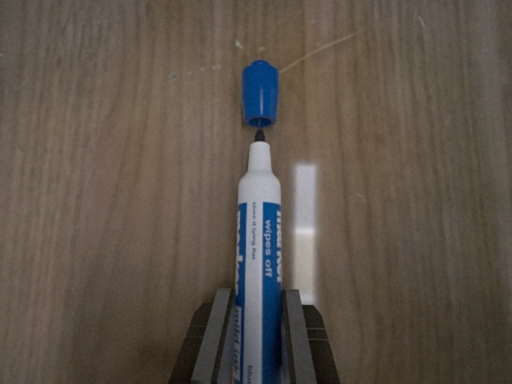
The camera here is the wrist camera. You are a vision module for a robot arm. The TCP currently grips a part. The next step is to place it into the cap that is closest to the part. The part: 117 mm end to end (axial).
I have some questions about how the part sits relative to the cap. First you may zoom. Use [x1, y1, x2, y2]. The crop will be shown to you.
[200, 80, 310, 190]
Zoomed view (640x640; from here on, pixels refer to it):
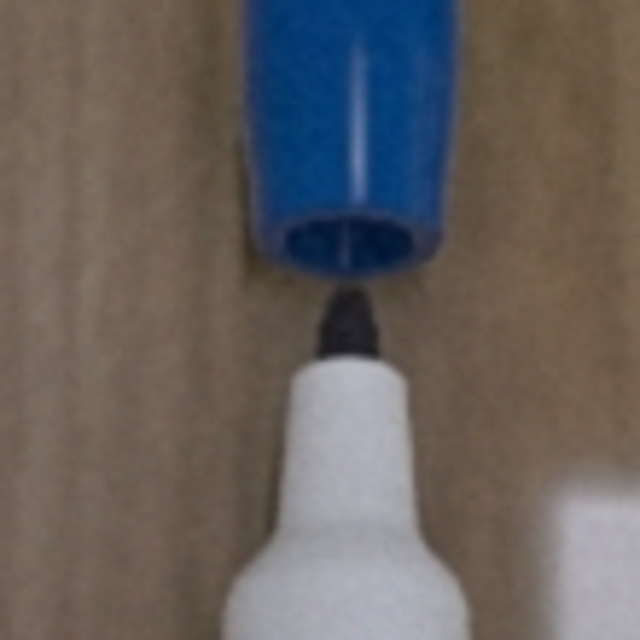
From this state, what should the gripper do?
Tilt the part's rear end 7.0° to the far side, pivoting on its leading end. Then push it straight in.
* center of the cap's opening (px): [348, 245]
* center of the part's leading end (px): [342, 282]
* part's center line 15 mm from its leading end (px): [340, 461]
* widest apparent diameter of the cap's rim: 132 px
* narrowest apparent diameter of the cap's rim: 51 px
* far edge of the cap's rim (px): [348, 270]
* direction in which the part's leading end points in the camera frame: [0.01, -0.97, 0.24]
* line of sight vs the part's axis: 62.2°
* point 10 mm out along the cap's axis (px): [348, 366]
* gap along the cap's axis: 3.7 mm
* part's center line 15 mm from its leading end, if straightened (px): [341, 468]
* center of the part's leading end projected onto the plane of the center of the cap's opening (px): [342, 236]
